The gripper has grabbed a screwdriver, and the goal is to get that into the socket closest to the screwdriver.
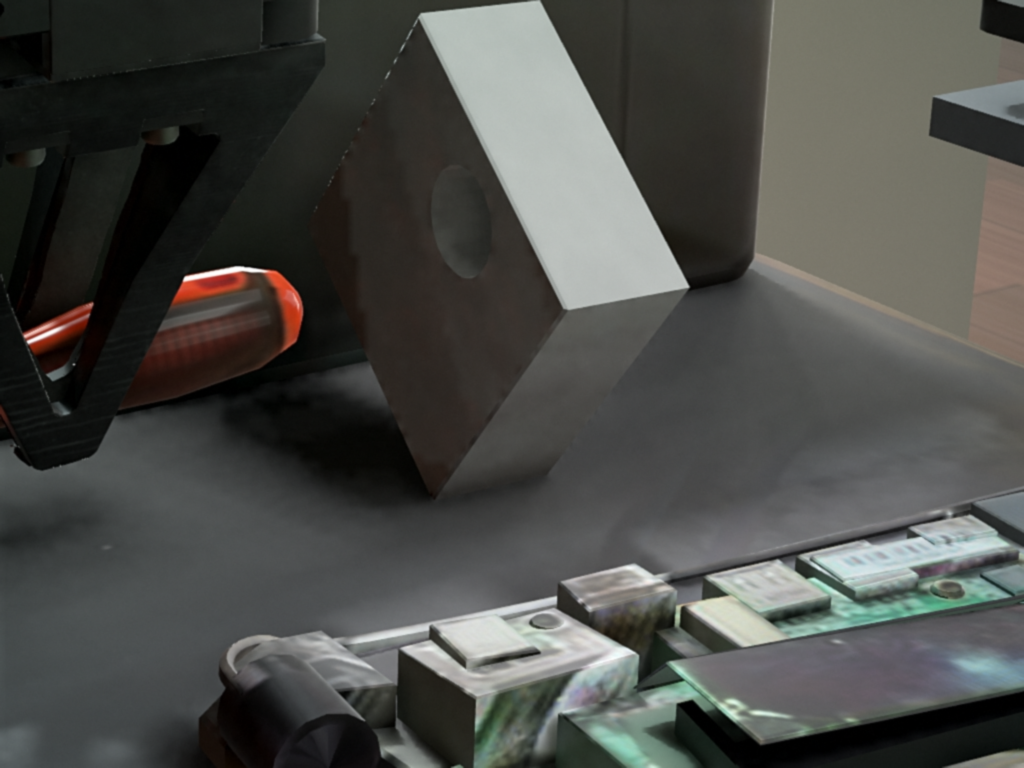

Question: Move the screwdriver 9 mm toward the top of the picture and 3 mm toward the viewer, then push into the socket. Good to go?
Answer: No. Tilt the screwdriver's back end 5° toward the top of the picture and 3° toward the viewer, pivoting on its leading end. Then make that move, and slide it straight in.
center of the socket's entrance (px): (460, 221)
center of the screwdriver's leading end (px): (295, 304)
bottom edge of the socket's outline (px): (470, 278)
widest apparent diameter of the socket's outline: 114 px
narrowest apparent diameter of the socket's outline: 58 px
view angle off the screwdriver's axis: 66°
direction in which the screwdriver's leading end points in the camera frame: [0.85, -0.25, 0.46]
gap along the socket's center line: 33 mm
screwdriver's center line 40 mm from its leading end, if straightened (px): (78, 341)
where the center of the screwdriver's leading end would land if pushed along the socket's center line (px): (460, 275)
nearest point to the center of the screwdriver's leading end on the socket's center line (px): (294, 248)
